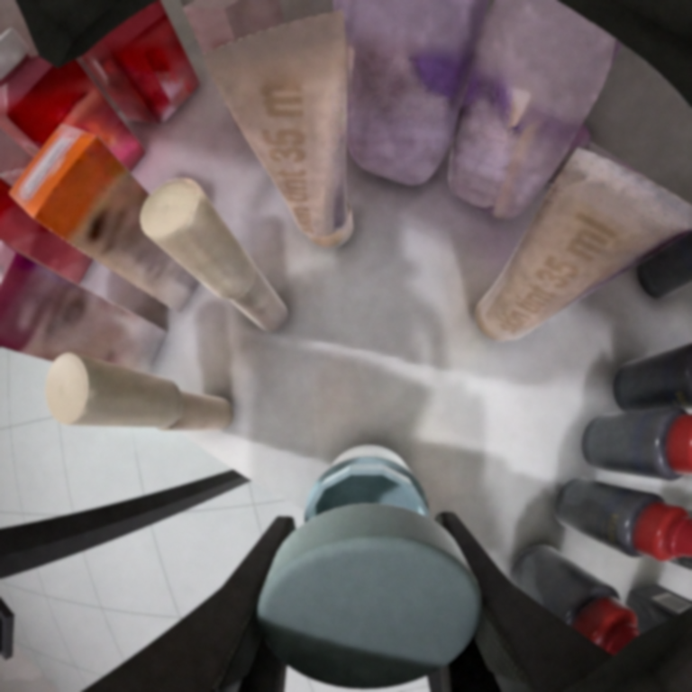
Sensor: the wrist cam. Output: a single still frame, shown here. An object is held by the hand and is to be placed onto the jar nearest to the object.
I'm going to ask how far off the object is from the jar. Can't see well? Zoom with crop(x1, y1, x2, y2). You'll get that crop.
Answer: crop(210, 352, 550, 692)
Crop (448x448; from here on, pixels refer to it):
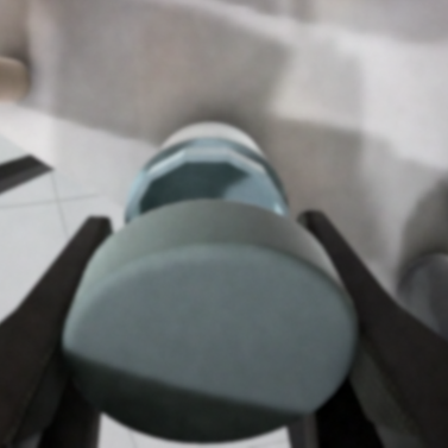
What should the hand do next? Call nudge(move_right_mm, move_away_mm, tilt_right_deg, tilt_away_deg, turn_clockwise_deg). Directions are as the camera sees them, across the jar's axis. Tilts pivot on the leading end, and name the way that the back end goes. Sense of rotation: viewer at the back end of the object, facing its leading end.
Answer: nudge(-1.0, -5.5, -3, -11, 0)
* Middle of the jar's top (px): (206,234)
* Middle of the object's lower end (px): (208,304)
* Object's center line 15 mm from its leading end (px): (212,363)
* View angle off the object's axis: 37°
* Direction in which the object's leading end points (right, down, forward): [0.02, 0.02, 1.00]
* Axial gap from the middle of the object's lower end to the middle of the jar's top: 24 mm
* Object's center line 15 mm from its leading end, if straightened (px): (207,348)
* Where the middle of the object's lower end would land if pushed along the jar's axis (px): (210,257)
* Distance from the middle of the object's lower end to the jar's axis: 6 mm
